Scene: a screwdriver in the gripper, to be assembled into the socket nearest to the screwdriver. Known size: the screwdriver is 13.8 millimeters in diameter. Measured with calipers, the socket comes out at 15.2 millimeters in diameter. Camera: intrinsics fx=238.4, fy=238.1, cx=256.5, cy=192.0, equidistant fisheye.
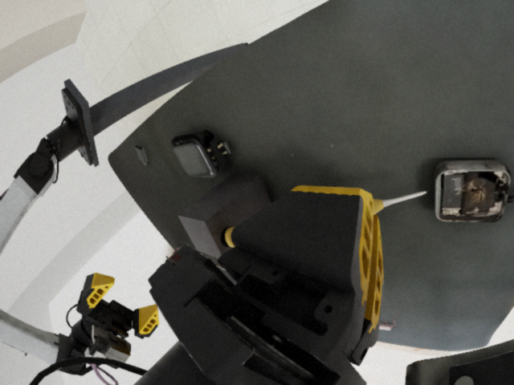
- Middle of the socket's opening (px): [228, 236]
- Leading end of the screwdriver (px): [230, 237]
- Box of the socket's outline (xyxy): [220, 226, 236, 246]
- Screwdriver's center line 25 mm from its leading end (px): [260, 231]
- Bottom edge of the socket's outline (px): [226, 246]
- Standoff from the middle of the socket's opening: 4.7 mm
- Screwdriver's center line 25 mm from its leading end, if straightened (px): [257, 244]
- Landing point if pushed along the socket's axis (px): [225, 236]
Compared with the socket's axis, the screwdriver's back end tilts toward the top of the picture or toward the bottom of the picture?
Up
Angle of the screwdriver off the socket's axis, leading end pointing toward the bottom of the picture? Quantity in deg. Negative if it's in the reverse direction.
19
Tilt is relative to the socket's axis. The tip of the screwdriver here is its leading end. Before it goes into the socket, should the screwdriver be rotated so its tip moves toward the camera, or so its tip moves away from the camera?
It should be rotated so its tip moves away from the camera.
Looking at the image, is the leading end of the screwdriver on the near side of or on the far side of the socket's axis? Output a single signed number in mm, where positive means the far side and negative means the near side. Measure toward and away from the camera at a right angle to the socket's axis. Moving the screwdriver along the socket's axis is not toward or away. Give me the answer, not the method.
-2.7
